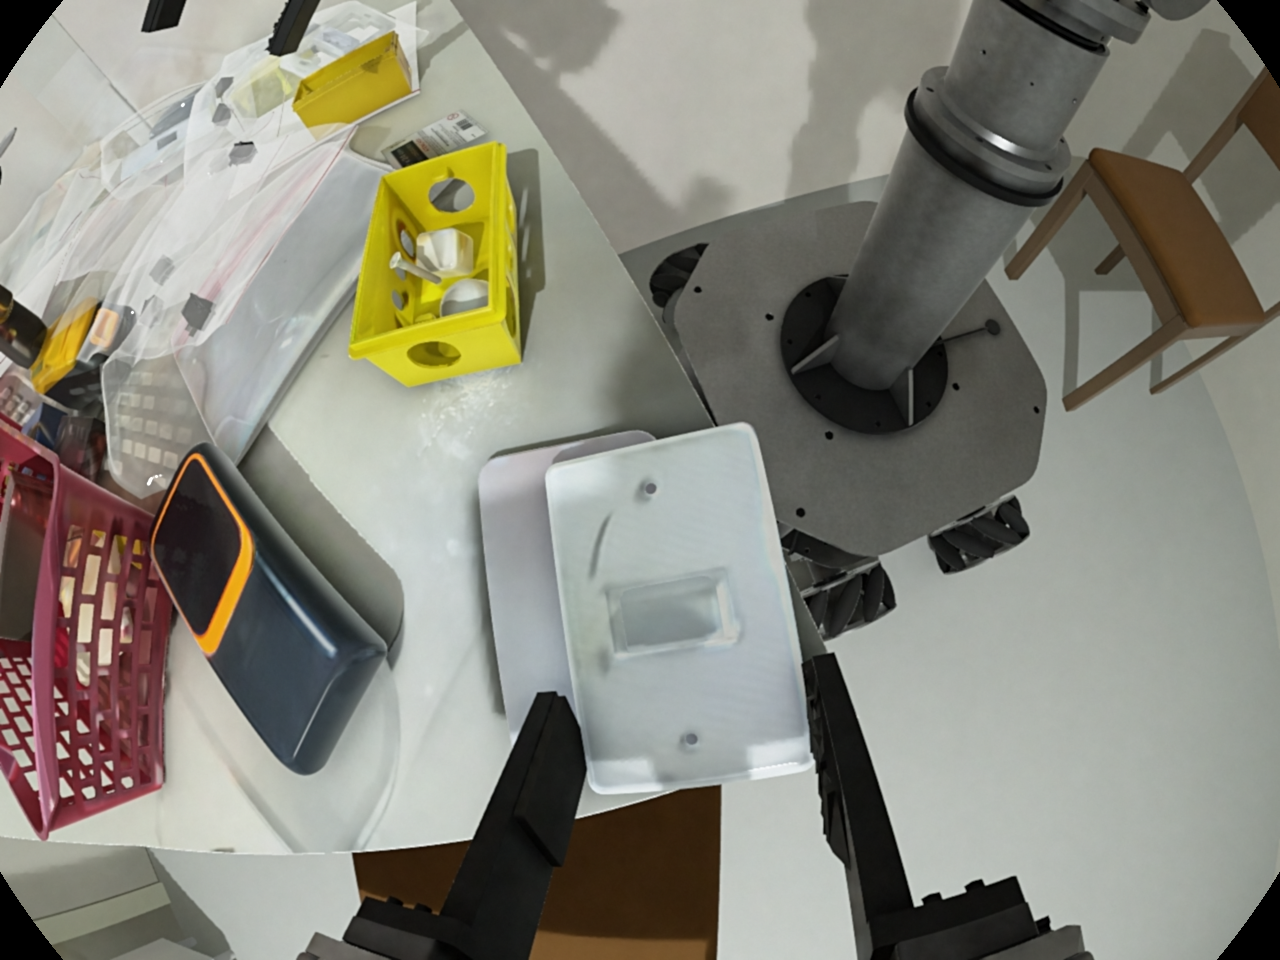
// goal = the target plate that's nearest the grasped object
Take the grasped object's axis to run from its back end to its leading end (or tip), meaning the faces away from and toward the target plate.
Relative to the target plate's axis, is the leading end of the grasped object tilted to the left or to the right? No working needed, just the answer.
Right
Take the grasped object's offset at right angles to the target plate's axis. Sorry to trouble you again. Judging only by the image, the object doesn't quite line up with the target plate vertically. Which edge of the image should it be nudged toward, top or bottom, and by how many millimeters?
Top, 3 mm
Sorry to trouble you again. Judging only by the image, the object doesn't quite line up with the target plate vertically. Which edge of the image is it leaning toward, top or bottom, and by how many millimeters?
Bottom, 3 mm
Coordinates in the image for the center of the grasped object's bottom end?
x=673, y=613
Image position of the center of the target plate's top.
x=582, y=603
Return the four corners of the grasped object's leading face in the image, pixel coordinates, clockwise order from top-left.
x=546, y=467, x=752, y=420, x=817, y=766, x=591, y=791
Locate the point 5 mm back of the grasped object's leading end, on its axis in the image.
x=670, y=613
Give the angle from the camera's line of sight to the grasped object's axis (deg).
10
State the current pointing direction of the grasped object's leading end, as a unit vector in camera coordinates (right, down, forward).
[0.24, 0.24, 0.94]
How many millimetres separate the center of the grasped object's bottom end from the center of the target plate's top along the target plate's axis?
Unclear when looking along the axis: roughly 5 to 24 mm. A look from the side would settle it.
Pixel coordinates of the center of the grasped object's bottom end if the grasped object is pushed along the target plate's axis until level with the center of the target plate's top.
x=674, y=613
